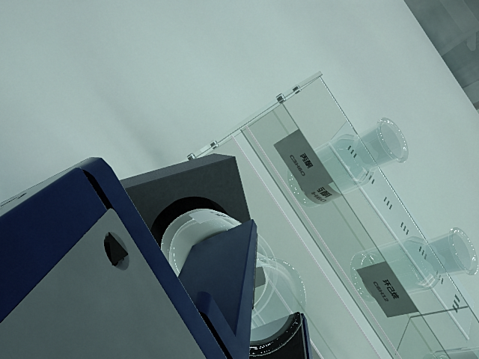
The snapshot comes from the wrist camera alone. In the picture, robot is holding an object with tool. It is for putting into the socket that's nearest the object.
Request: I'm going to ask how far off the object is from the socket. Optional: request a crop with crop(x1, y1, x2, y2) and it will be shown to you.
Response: crop(100, 139, 320, 359)
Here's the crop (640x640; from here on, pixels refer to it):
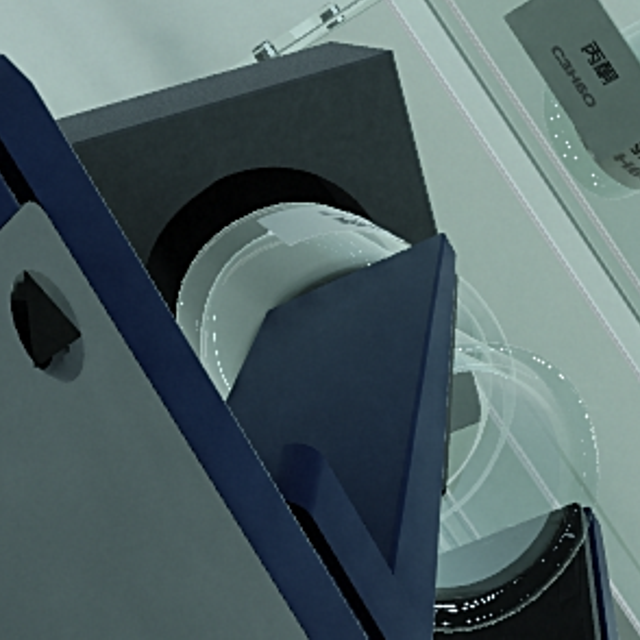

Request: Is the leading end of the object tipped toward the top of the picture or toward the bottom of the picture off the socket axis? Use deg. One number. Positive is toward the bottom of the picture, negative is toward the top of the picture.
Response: 0

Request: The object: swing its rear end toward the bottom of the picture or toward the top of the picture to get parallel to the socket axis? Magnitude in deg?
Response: 0 degrees

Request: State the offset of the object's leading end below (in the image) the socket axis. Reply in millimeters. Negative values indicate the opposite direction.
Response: +3.8

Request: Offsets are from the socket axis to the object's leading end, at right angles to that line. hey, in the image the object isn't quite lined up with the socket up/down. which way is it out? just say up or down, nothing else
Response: down

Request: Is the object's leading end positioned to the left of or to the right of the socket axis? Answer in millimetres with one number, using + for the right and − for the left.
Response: +3.4

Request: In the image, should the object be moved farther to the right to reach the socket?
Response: No
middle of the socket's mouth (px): (269, 293)
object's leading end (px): (291, 315)
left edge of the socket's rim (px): (140, 302)
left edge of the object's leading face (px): (173, 325)
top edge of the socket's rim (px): (268, 166)
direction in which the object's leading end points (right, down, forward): [-0.32, -0.09, 0.94]
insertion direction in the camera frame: [-0.32, -0.09, 0.94]
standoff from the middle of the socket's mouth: 3.5 mm
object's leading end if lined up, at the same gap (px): (273, 297)
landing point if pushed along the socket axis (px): (287, 311)
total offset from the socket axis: 5.1 mm
